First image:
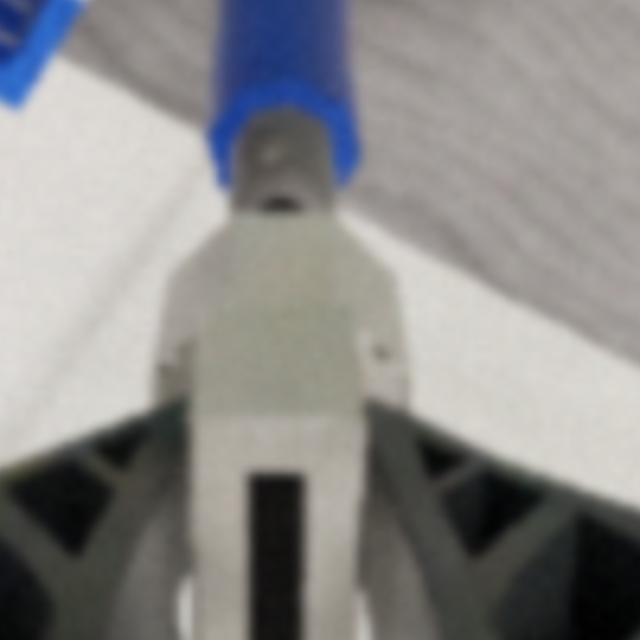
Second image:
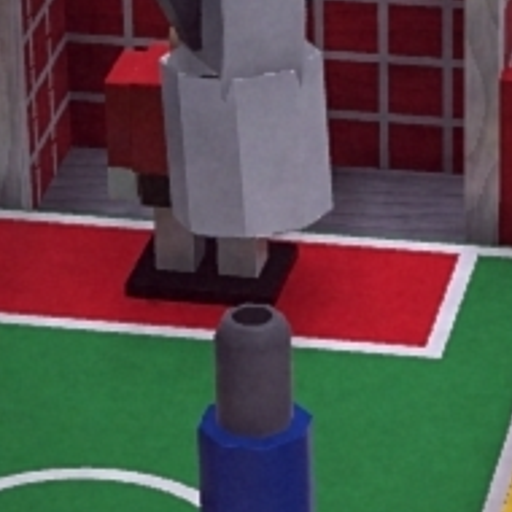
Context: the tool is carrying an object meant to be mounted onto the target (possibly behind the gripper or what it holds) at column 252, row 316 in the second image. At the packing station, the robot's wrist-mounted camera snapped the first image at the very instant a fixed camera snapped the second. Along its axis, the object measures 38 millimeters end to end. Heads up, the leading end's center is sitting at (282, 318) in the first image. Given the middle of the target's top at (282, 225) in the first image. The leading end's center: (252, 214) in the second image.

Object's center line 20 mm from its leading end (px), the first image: (279, 442)
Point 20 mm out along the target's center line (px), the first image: (279, 365)
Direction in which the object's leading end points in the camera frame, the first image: [-0.01, -0.28, 0.96]
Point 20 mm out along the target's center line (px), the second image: (247, 151)
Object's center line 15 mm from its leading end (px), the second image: (242, 80)
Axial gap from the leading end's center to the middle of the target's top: 12.8 mm
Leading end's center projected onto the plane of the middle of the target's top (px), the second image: (255, 318)
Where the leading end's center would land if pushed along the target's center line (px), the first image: (283, 233)

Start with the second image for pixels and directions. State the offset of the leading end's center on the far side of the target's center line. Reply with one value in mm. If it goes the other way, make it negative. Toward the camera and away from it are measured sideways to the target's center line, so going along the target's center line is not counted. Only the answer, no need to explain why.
-0.6

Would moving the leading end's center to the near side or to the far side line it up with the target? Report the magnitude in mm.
0.6 mm to the far side

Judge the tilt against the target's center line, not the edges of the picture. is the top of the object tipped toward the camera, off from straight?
no

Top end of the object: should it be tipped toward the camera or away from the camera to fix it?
toward

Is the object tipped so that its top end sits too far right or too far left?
left

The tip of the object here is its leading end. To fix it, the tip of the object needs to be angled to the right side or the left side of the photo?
It needs to be angled to the left side.

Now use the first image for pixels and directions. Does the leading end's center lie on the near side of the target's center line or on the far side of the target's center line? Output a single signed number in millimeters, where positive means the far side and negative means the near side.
0.7
